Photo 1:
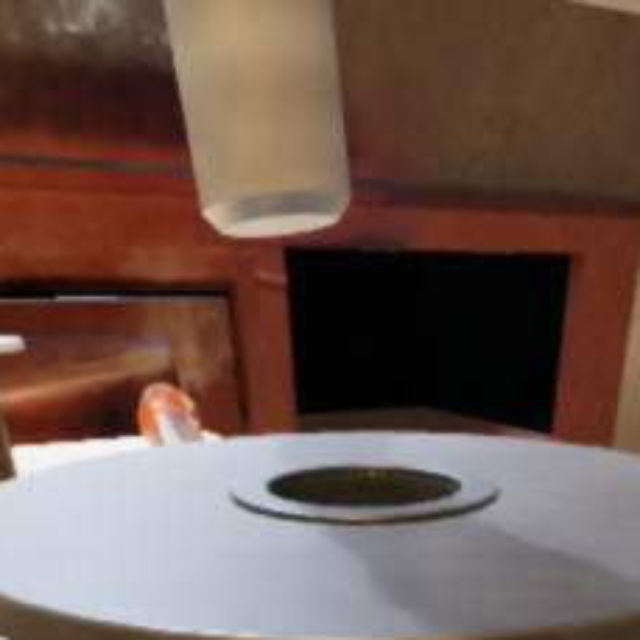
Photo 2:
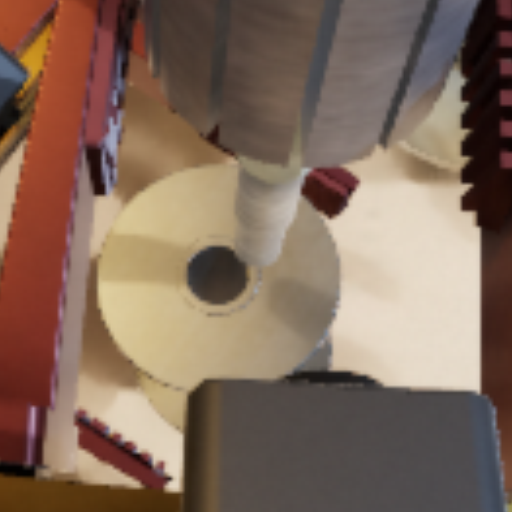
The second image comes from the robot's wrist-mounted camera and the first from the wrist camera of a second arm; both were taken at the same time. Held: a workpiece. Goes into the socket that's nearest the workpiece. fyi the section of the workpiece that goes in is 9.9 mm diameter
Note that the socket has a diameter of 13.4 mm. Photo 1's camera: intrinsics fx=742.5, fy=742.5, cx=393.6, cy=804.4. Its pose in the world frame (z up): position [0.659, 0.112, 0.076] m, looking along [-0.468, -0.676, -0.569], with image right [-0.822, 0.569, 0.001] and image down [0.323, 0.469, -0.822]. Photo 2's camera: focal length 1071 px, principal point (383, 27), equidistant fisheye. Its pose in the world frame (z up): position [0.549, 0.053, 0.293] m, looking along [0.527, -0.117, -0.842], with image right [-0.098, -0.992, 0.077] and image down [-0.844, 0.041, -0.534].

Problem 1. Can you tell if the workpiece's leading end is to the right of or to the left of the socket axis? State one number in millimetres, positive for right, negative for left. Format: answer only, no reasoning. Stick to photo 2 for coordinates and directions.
+9
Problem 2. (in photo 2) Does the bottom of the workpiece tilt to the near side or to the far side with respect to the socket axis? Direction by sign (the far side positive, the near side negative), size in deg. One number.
-2
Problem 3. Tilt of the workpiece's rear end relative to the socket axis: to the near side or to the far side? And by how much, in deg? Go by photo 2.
far side, 2°
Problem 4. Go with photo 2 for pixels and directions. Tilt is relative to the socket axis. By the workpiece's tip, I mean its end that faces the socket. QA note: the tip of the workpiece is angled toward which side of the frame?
Left
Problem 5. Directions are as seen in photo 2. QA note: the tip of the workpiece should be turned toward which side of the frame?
Right
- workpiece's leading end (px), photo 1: (279, 226)
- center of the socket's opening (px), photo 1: (365, 483)
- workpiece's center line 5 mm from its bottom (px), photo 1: (266, 128)
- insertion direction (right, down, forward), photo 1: [0.00, 0.82, 0.57]
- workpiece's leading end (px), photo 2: (257, 247)
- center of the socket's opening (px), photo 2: (217, 274)
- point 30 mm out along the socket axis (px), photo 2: (208, 225)
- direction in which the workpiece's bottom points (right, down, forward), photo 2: [-0.18, 0.57, 0.80]
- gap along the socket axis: 15 mm
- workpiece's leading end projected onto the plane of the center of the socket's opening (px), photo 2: (259, 270)
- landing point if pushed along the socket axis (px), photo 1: (296, 464)
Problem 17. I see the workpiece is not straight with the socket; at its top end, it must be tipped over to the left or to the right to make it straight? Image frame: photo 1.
It must be tipped to the right.
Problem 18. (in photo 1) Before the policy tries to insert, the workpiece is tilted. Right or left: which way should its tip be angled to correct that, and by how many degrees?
Left, 5 degrees
